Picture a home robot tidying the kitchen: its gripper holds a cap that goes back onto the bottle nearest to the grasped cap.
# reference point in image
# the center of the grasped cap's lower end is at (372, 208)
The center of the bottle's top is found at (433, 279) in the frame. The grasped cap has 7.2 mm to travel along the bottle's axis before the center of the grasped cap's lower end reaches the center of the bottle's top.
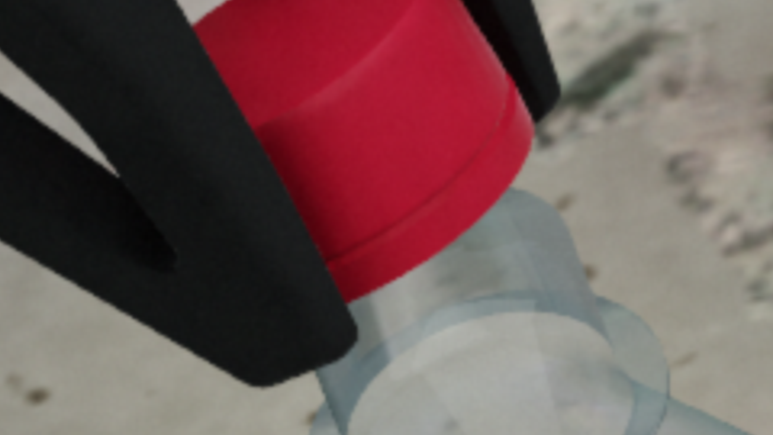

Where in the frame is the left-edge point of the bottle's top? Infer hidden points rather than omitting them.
(296, 332)
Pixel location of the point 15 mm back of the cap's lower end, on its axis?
(286, 70)
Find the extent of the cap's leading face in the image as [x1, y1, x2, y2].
[210, 95, 534, 324]
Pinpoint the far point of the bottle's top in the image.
(401, 198)
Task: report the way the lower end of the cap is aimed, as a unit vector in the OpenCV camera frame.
[0.45, 0.77, 0.44]
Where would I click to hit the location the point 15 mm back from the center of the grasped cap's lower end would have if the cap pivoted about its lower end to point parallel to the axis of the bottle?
(319, 75)
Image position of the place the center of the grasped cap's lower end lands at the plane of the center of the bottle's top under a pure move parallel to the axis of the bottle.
(396, 271)
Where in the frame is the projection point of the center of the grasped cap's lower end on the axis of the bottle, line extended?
(408, 216)
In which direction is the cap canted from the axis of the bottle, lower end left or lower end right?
right
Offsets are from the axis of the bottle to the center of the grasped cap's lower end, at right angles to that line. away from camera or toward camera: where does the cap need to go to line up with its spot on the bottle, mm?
toward camera, 3.0 mm
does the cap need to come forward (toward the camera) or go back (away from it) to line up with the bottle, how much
forward, 3.0 mm
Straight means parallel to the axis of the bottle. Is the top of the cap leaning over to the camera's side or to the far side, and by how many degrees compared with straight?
To the far side, 12.8 degrees.
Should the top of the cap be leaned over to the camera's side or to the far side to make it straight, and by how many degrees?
To the camera's side, 12.8 degrees.
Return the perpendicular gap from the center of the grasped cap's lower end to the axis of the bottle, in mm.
4.0 mm
